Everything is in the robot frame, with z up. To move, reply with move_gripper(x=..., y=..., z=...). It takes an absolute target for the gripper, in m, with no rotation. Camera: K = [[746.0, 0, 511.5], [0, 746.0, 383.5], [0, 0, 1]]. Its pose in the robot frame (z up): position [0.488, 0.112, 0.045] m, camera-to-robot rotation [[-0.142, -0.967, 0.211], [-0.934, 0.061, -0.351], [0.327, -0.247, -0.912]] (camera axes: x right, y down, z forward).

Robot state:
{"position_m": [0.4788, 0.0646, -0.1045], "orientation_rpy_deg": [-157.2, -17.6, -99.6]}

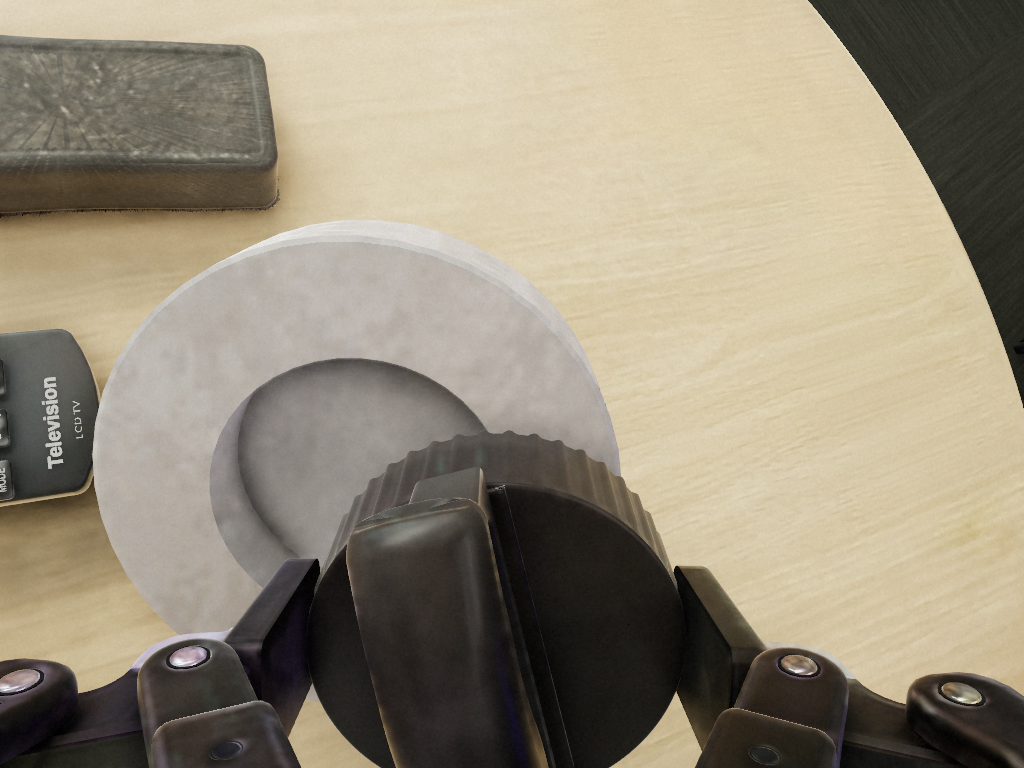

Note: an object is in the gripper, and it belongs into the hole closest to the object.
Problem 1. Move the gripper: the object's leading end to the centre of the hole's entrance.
move_gripper(x=0.5017, y=0.0863, z=-0.1325)
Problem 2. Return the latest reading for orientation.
[-157.2, -17.6, -99.6]
